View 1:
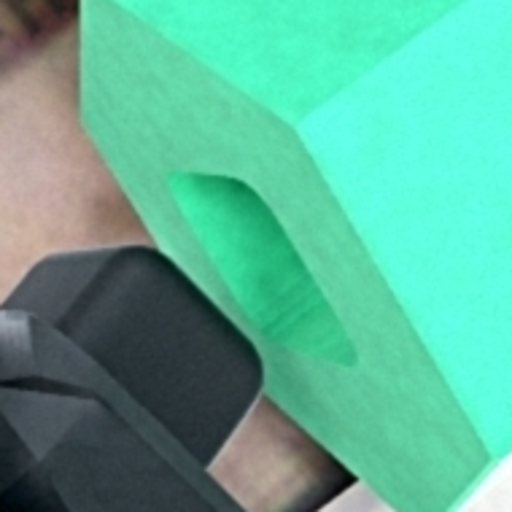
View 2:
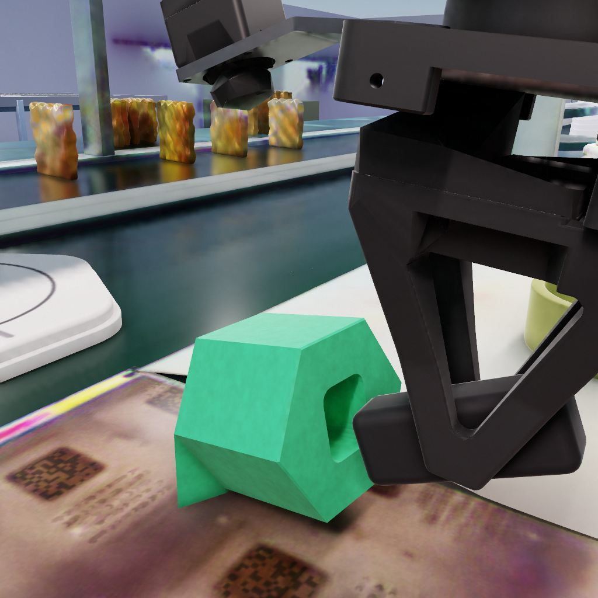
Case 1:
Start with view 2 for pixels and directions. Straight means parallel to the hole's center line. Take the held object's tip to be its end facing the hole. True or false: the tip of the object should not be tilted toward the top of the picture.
False
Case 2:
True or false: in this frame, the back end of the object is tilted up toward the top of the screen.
True
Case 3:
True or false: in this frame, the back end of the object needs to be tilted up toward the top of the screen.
False
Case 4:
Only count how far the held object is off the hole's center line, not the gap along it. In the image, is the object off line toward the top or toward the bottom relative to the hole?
Toward the bottom
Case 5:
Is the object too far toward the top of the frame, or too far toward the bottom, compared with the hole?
Too far toward the bottom
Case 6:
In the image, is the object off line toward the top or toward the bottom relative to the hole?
Toward the bottom
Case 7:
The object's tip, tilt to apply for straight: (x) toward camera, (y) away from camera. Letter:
y
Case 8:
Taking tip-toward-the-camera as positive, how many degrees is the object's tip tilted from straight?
6 degrees
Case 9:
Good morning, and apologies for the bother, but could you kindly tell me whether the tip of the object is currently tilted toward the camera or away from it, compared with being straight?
Toward
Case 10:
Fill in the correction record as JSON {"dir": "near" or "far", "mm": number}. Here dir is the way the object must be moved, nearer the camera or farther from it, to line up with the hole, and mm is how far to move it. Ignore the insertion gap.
{"dir": "near", "mm": 2}
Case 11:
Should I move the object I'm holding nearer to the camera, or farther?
I should move it nearer.
